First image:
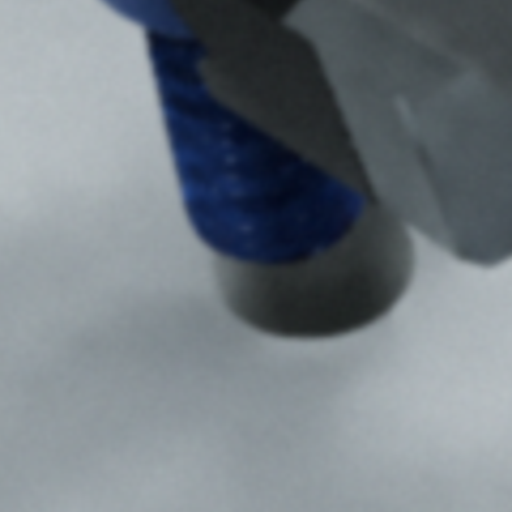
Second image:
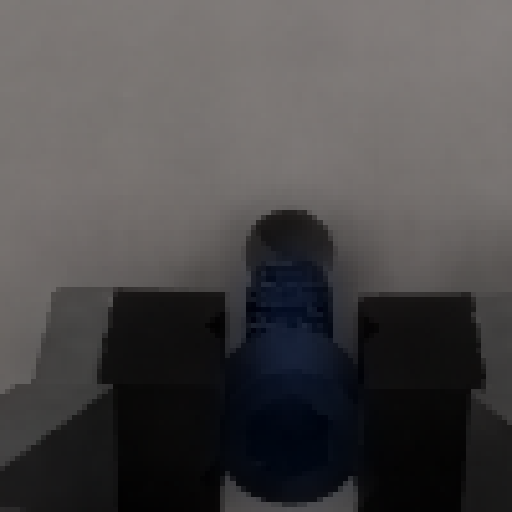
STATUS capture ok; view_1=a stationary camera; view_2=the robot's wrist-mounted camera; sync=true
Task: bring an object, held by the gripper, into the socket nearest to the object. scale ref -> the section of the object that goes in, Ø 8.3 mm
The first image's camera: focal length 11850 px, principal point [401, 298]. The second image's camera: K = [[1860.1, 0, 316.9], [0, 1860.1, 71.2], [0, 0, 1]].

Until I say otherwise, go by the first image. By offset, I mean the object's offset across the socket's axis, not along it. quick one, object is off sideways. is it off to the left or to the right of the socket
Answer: to the left

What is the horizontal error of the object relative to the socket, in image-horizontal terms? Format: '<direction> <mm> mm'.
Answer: left 1.3 mm

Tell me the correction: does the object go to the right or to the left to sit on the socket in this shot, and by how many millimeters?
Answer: To the right, 1.3 millimeters

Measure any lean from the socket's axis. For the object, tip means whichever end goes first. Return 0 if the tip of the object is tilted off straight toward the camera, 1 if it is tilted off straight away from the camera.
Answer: 1

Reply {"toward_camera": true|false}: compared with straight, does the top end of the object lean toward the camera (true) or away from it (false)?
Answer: {"toward_camera": true}

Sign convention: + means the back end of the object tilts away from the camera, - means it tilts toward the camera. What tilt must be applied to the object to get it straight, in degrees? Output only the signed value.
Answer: +7

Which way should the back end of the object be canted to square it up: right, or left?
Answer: It should be canted right.

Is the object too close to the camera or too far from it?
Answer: Too close

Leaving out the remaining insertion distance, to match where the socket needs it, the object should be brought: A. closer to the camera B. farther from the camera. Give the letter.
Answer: B

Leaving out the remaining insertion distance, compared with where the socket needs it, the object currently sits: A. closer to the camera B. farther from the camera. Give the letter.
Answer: A
